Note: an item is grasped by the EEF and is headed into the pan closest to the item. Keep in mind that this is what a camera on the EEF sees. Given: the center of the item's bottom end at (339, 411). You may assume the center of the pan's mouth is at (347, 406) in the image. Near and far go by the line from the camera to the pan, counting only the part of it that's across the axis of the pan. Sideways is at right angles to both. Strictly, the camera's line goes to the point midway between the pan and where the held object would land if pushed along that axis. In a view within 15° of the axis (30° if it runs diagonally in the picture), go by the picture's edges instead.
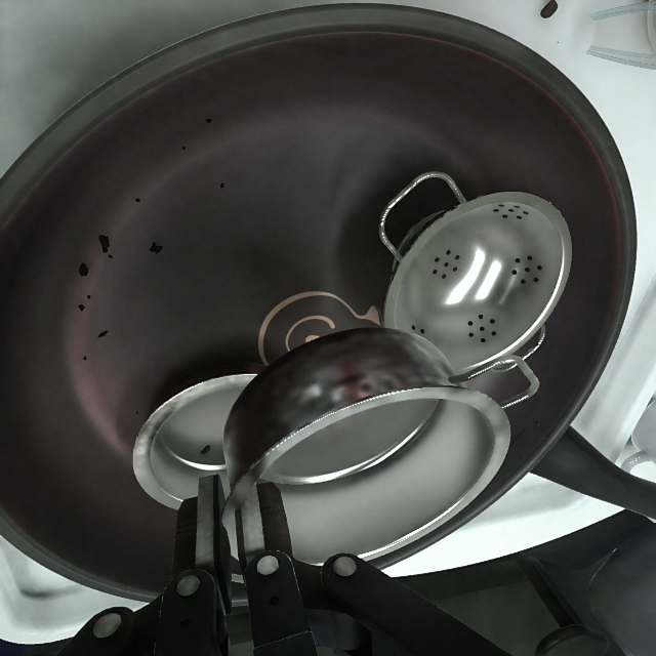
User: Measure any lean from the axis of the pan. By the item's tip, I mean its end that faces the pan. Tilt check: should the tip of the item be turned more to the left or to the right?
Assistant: left
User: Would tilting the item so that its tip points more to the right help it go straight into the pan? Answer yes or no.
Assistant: no
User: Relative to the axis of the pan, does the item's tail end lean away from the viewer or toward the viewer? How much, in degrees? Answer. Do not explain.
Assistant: away, 6°
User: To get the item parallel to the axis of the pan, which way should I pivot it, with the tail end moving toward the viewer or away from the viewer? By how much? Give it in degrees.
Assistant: toward, 6°
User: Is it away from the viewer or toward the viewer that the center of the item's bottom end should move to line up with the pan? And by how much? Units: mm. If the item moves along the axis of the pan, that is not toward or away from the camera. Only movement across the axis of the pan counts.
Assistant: away, 27.9 mm
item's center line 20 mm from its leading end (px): (357, 454)
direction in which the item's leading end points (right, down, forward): [-0.30, -0.63, 0.72]
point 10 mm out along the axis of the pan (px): (355, 421)
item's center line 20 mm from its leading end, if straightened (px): (357, 449)
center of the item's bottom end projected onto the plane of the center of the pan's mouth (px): (319, 370)
